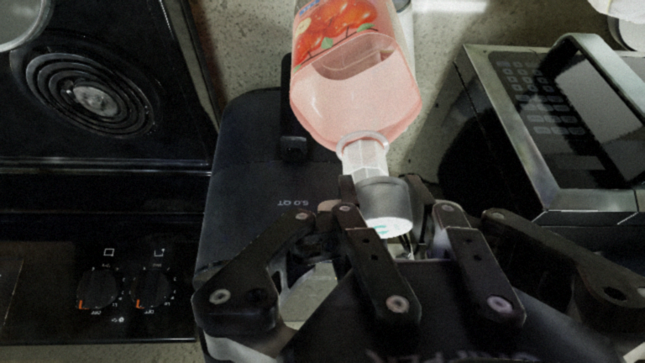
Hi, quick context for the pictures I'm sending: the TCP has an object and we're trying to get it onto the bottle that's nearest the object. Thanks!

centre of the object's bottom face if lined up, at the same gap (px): [367, 193]
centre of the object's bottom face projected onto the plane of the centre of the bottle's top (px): [376, 175]
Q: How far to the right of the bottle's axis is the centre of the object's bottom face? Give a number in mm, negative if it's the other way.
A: 6.5
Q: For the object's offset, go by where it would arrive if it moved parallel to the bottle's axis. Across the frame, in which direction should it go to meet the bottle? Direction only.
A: left
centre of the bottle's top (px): [365, 179]
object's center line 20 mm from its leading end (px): [382, 223]
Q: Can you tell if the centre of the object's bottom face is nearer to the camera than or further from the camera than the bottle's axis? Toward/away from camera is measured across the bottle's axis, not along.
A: nearer
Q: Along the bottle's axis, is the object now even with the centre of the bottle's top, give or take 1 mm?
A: no
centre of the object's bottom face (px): [379, 189]
